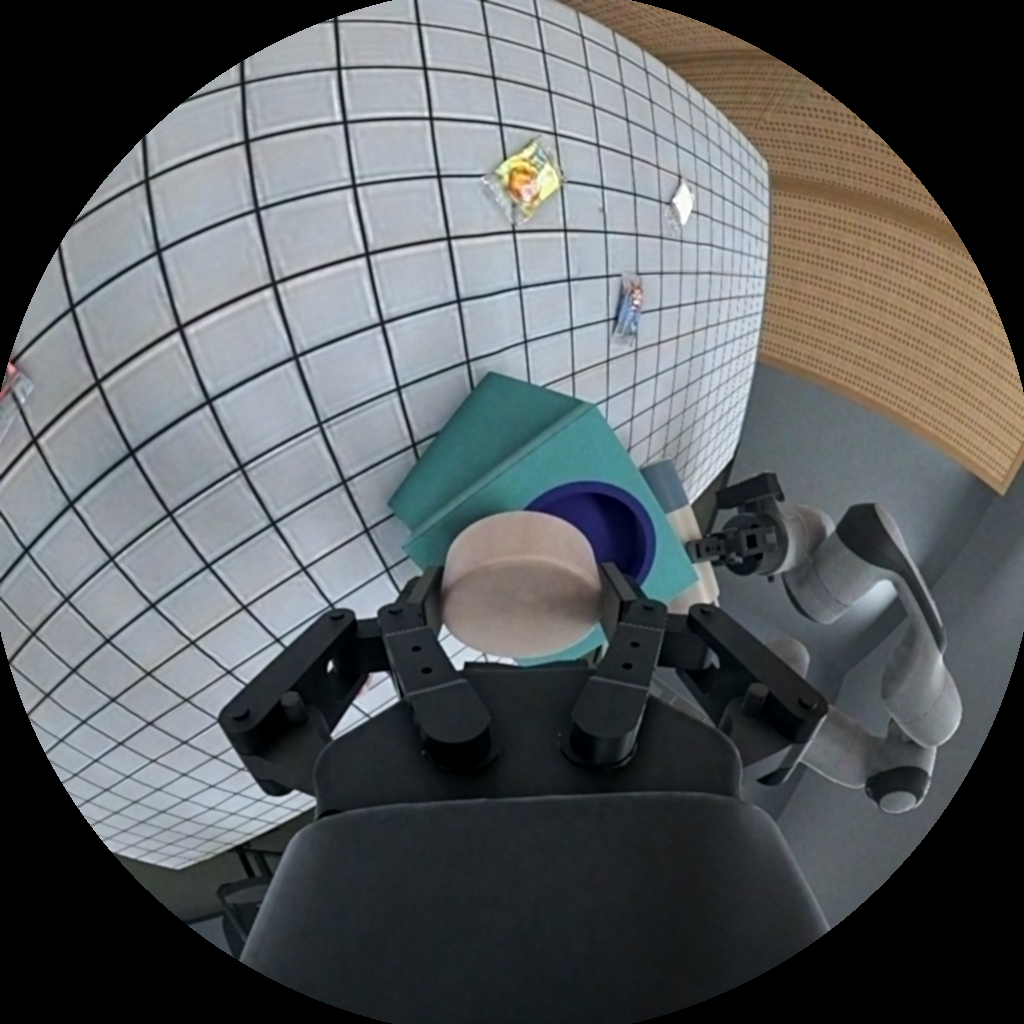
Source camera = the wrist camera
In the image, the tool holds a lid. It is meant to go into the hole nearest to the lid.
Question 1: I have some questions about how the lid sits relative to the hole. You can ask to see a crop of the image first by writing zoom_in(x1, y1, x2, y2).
zoom_in(350, 340, 730, 720)
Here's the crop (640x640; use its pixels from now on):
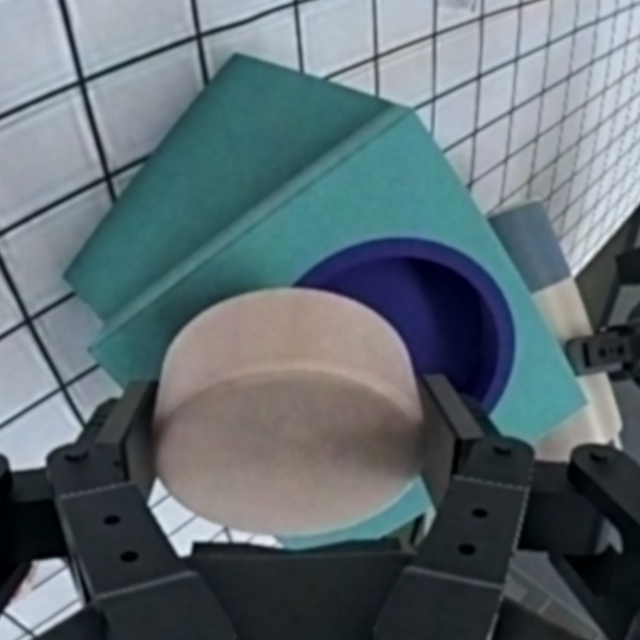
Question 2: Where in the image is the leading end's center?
(287, 387)
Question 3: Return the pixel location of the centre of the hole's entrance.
(392, 365)
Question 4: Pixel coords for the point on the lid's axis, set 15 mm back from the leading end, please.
(288, 432)
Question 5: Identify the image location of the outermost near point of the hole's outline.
(370, 259)
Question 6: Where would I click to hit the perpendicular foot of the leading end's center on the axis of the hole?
(406, 401)
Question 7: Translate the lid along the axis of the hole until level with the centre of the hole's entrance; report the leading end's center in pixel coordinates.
(284, 351)
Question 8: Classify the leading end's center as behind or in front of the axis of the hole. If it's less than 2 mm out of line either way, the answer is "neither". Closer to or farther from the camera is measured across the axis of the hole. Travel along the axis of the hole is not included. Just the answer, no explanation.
in front
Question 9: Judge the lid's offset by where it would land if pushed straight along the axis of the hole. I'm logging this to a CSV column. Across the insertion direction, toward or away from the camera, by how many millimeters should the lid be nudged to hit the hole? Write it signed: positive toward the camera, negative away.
-12.9
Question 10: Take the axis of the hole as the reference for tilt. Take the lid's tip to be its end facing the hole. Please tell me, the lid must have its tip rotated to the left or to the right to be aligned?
To the left.
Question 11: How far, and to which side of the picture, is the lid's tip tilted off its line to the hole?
4° to the right
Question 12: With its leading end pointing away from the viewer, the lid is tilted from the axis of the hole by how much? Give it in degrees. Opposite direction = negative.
-15
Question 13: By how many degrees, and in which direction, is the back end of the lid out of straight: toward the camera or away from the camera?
15°, away from the camera
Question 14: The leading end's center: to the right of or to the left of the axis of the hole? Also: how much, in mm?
29.4 mm left
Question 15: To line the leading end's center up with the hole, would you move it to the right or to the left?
right
